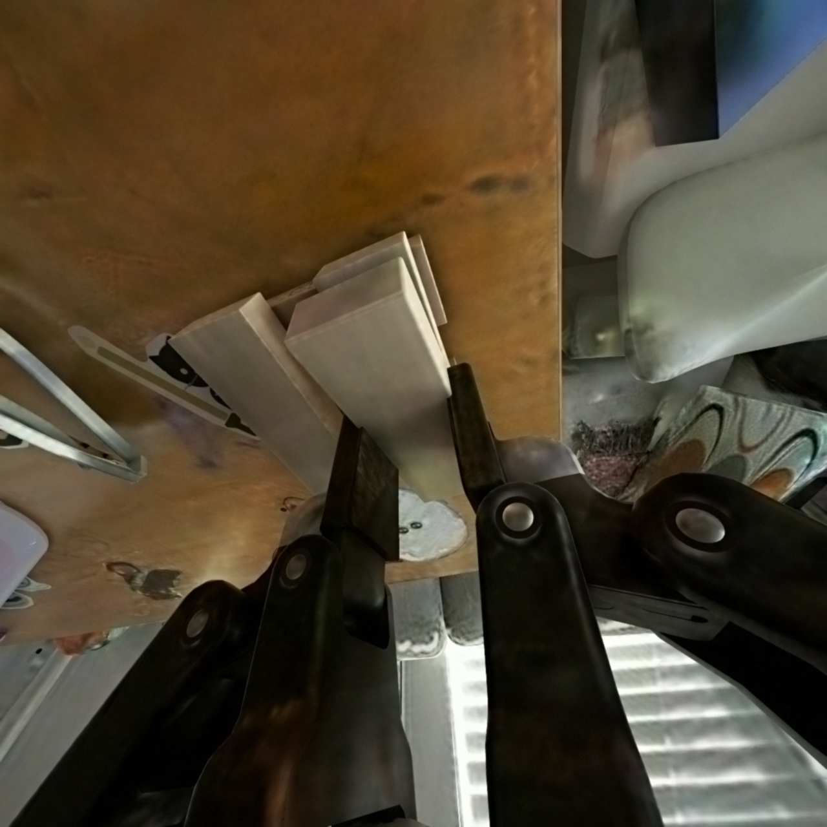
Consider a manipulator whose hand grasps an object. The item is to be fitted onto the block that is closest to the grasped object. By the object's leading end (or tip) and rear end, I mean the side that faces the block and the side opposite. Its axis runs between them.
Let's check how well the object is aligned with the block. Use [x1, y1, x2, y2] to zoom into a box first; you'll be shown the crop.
[210, 160, 620, 570]
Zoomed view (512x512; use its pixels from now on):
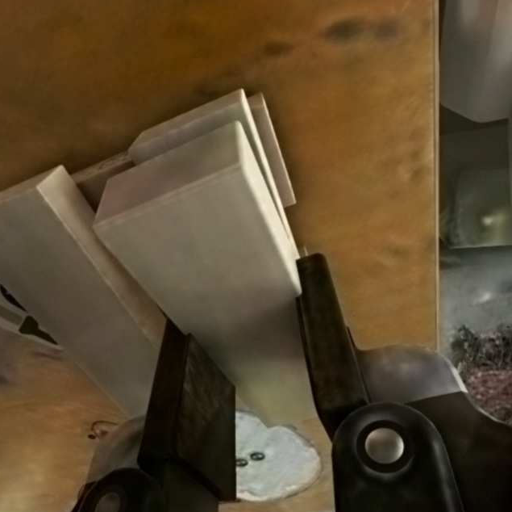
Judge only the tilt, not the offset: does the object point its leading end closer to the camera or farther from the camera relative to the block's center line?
Closer
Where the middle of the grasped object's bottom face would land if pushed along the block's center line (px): (253, 278)
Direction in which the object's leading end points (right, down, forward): [-0.08, -0.75, 0.66]
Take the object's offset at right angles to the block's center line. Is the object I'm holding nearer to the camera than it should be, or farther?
It's nearer than it should be.
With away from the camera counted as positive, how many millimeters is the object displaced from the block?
-0.6 mm
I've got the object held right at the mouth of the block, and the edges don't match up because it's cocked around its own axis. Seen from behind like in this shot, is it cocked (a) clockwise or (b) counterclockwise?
b
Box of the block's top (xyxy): [123, 97, 335, 387]
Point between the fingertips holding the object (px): (258, 308)
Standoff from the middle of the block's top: 7.2 mm
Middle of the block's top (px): (251, 280)
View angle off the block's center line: 33 degrees
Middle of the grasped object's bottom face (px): (254, 295)
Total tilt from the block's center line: 10 degrees
